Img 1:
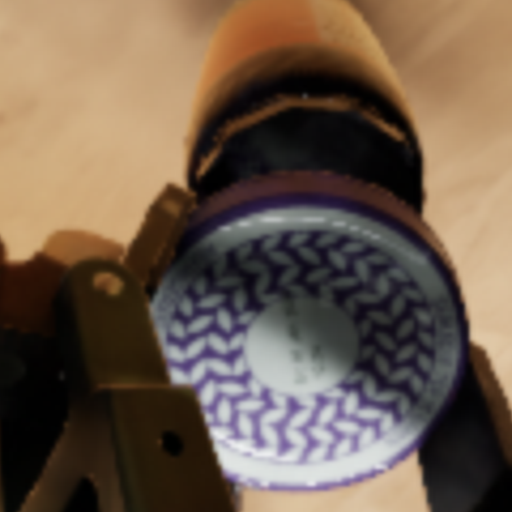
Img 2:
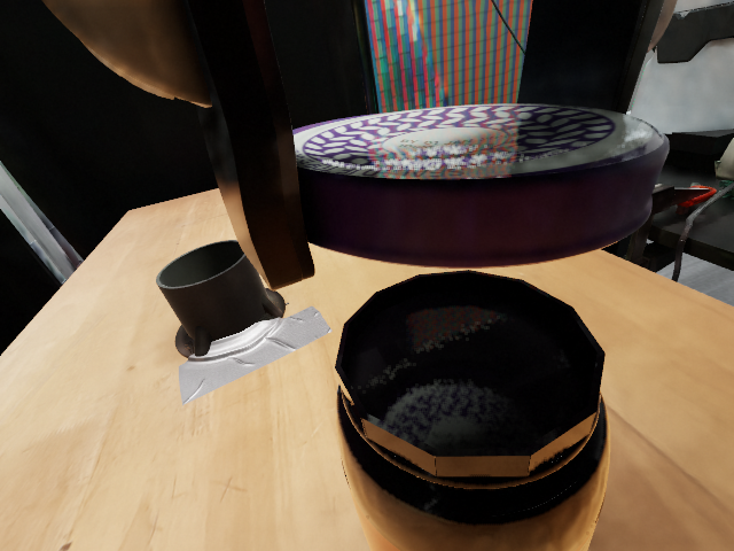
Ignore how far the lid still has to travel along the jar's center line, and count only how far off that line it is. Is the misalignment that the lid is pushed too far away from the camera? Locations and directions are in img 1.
Yes

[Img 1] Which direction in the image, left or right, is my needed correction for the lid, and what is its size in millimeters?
Right, 4.5 mm

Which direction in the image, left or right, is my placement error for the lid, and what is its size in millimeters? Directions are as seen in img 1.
Left, 4.5 mm

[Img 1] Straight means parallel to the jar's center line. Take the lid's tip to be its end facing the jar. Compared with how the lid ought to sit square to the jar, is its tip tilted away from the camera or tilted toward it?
Away from the camera

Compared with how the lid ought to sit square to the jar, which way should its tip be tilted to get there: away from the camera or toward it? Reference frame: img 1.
Toward it

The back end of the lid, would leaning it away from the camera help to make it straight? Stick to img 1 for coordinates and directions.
Yes

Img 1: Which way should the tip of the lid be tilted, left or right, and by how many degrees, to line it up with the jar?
Left, 3 degrees

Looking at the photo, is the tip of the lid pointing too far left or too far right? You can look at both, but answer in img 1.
It's pointing too far right.
